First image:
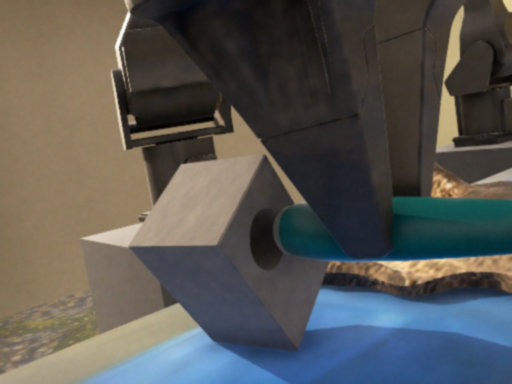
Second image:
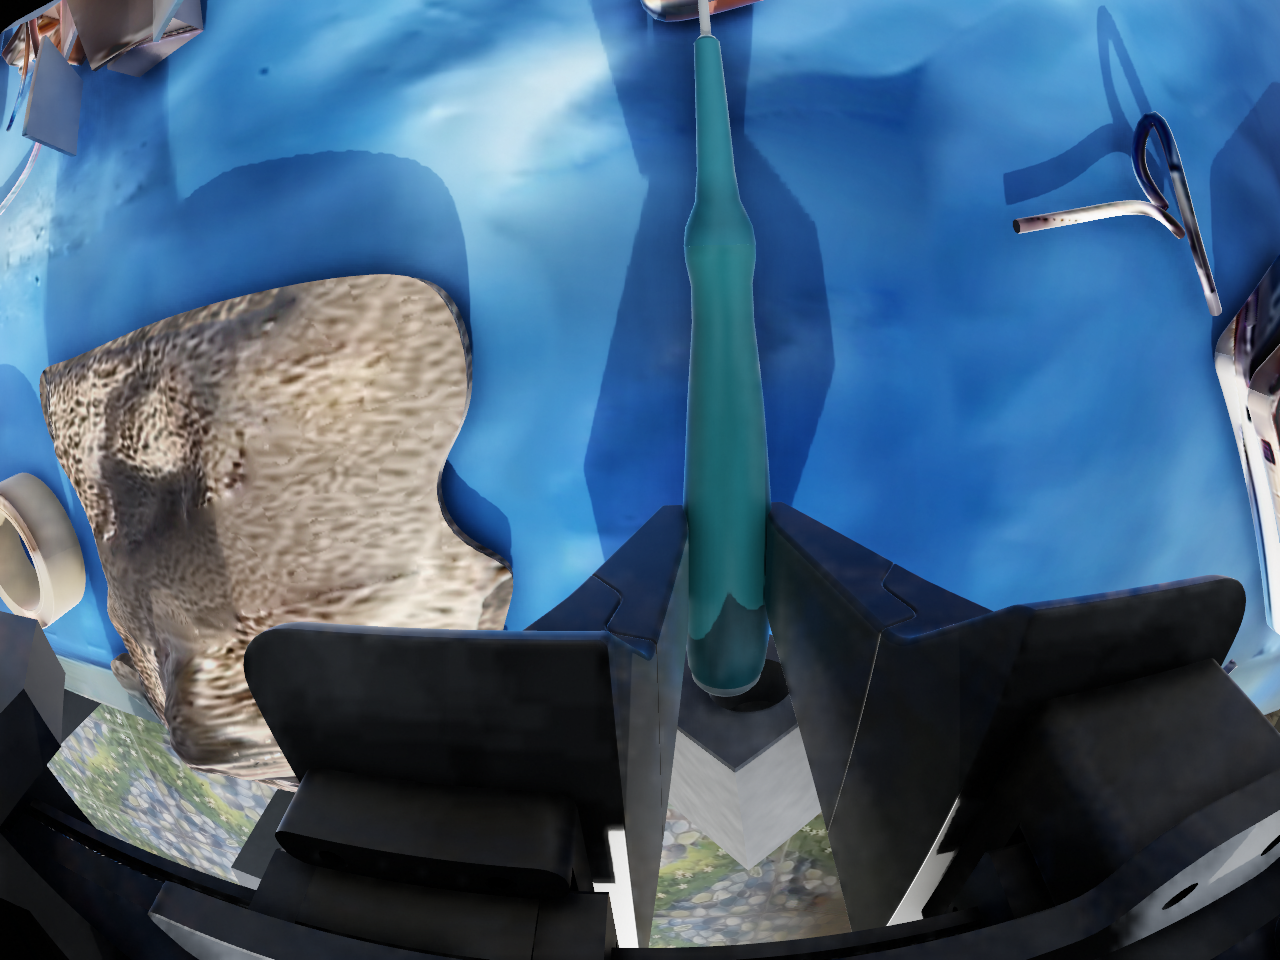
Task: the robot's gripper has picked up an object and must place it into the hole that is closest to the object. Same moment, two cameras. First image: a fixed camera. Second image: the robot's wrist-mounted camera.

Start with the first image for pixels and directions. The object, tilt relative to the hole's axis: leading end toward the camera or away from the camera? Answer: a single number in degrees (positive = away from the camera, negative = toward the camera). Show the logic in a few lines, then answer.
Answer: If it were straight, the object would be seen about 58° from end-on
It's seen about 51° from end-on
Its back end leans 58 - 51 = 7° toward the camera, so its leading end points away from the camera
Answer: 7

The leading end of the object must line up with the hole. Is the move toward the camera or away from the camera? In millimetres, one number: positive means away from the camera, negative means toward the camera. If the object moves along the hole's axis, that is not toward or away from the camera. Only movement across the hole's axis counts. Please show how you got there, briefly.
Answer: The first image: leading end at [284, 230], hole at [267, 239]
The second image: leading end at [726, 680], hole at [750, 683]
Let g be the gap along the axis, d the offset away from the first image's camera, and s the offset downward in the first image
s ≈ -2.3 mm
In the first image it looks 4.9 mm out along the axis: 0.83 g + 0.56 d + 0.01 s = 4.9
In the second image it looks -4.8 mm across the axis (right is positive): -0.99 d + 0.17 s = -4.8
Solving: g = 2.9 mm, d = 4.5 mm
Answer: -4.5
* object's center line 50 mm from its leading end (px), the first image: [459, 227]
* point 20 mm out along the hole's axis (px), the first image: [332, 238]
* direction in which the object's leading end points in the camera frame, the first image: [-0.74, 0.06, 0.67]
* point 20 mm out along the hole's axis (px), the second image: [740, 601]
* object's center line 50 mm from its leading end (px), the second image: [726, 437]
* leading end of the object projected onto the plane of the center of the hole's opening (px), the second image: [727, 691]
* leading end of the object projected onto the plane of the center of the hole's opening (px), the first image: [276, 230]
